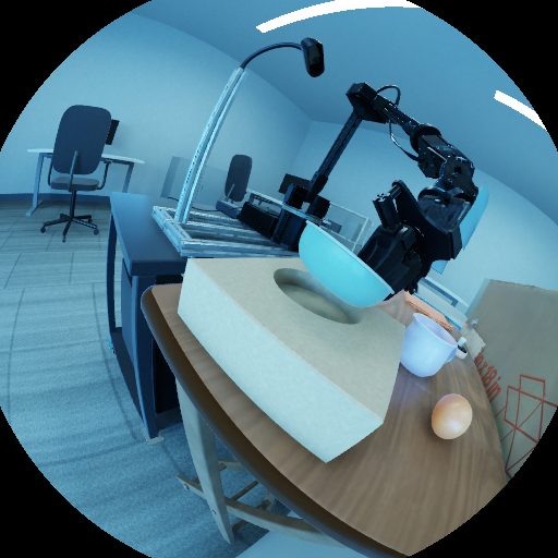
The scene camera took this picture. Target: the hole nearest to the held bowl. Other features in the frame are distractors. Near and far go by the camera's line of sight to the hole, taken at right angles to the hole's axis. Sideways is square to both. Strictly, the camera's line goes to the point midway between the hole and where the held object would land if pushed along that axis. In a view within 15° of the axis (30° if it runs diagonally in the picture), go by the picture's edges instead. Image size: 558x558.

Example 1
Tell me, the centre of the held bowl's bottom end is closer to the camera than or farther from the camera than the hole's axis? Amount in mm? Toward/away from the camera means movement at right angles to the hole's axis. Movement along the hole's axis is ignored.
Hard to tell from this view: somewhere between 10.0 mm closer and 0.0 mm. I'd look again from closer, or from another side.
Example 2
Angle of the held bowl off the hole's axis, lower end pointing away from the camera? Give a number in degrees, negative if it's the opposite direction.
-8
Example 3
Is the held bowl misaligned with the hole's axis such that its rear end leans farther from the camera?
Yes
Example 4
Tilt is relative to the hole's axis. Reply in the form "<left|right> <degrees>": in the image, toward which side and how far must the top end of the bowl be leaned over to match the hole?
left 12
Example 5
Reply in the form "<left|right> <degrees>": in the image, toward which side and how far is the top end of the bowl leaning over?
right 12
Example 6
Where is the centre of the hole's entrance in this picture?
(320, 292)
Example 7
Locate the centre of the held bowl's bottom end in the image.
(328, 284)
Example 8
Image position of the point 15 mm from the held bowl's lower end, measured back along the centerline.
(342, 266)
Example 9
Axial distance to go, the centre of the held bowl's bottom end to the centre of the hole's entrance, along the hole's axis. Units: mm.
8.6 mm
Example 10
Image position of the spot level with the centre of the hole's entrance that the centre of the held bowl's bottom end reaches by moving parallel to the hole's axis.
(322, 295)
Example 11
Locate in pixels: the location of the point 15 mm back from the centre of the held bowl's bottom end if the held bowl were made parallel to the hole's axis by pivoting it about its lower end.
(338, 263)
